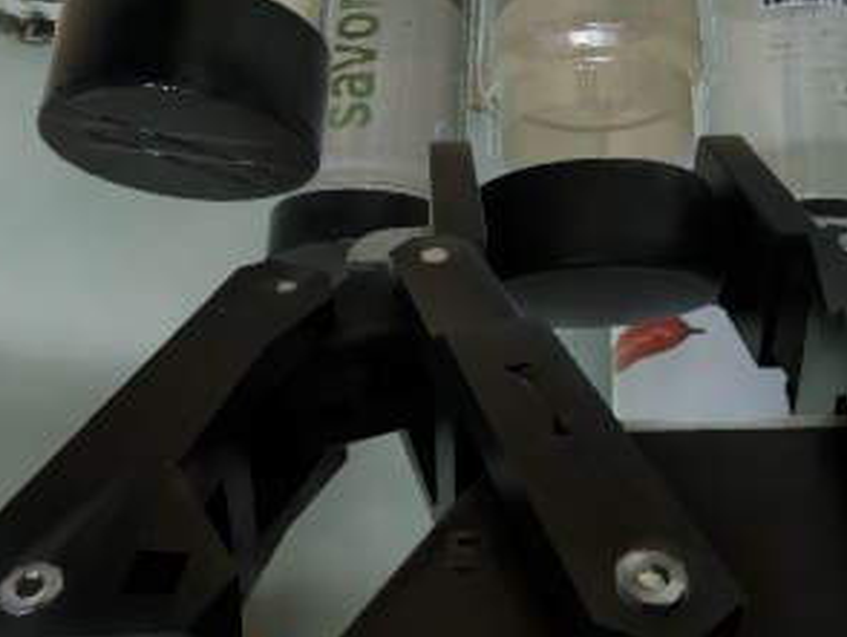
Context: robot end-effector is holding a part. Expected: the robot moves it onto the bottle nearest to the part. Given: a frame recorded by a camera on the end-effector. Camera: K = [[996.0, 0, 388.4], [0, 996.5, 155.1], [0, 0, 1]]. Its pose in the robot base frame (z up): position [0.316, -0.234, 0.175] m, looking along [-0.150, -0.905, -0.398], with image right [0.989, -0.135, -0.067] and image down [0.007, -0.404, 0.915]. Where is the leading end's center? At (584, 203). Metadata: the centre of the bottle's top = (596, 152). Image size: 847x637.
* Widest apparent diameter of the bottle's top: 222 px
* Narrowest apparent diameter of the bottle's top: 88 px
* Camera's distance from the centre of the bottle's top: 17.5 cm
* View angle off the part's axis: 70°
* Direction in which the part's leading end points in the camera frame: [0.00, -0.92, 0.40]
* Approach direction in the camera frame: [0.07, -0.91, 0.40]
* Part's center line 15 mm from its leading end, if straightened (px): (585, 290)
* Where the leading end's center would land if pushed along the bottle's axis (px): (584, 148)

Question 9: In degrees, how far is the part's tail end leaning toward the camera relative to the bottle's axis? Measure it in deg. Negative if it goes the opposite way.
-1

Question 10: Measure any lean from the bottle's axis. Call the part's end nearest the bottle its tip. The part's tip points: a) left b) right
a

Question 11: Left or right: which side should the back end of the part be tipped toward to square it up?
Left

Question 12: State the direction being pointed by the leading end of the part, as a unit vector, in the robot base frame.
[-0.07, 0.01, -1.00]

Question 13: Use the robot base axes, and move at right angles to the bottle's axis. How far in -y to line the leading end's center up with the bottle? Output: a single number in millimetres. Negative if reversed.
1.4

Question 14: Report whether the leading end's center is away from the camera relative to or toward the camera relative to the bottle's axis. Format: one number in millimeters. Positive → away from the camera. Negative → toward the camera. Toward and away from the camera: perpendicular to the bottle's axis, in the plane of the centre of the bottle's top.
-1.5

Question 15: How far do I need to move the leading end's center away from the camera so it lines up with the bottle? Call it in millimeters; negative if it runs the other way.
1.5
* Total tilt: 4°
